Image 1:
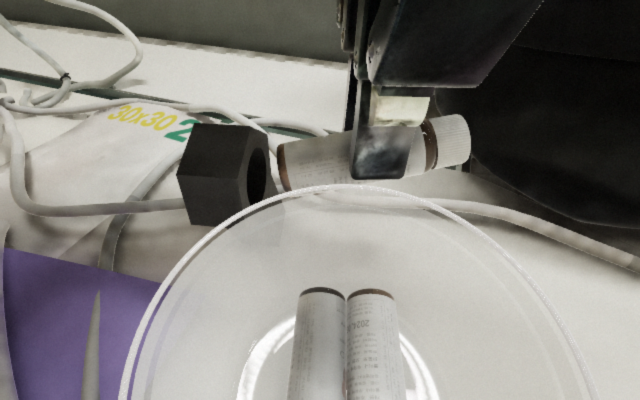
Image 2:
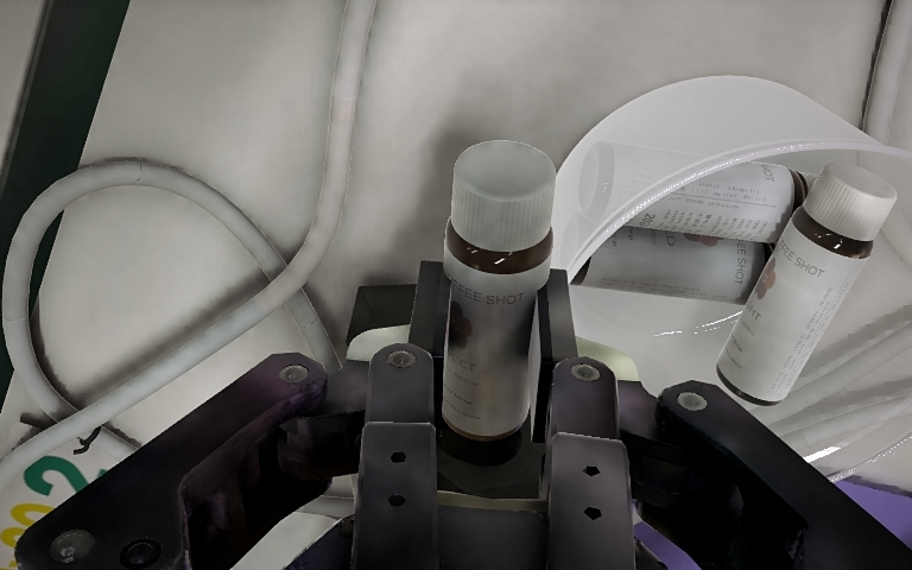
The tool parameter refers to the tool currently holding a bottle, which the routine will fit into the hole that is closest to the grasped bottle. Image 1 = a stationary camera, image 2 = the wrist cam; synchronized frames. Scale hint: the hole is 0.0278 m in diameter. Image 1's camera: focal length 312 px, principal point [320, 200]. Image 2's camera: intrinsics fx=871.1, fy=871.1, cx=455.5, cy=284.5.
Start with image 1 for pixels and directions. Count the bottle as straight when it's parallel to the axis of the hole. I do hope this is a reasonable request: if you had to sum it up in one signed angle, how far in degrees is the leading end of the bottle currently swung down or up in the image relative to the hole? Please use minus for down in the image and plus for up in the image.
-14°
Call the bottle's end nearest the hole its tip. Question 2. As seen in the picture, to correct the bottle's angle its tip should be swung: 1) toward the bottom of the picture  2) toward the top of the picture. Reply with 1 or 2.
2
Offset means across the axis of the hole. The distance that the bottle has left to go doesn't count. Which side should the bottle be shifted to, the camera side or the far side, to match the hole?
The far side, 2.2 mm.
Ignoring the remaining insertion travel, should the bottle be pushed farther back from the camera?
Yes.
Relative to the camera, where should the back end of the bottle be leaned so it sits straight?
Toward the camera
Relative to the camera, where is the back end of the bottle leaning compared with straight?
Away from the camera
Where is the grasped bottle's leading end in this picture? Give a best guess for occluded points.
[282, 171]
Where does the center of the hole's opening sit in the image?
[257, 178]
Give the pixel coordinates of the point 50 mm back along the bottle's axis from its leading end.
[395, 150]
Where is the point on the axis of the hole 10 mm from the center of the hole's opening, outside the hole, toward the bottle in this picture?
[279, 179]
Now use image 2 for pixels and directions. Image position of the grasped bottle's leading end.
[483, 407]
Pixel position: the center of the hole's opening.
[473, 427]
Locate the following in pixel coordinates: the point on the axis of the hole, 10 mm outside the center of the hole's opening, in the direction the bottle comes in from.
[483, 401]
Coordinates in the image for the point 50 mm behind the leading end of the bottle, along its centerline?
[496, 268]
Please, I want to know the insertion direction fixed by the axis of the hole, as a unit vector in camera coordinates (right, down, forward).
[-0.25, 0.80, 0.55]
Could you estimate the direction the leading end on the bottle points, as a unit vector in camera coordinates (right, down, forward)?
[-0.04, 0.73, 0.69]
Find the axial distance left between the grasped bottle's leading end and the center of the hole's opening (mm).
11.6 mm
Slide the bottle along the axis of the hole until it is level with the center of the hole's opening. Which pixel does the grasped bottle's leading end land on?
[472, 438]
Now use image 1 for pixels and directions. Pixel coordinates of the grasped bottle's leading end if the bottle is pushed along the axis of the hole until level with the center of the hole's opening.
[256, 169]
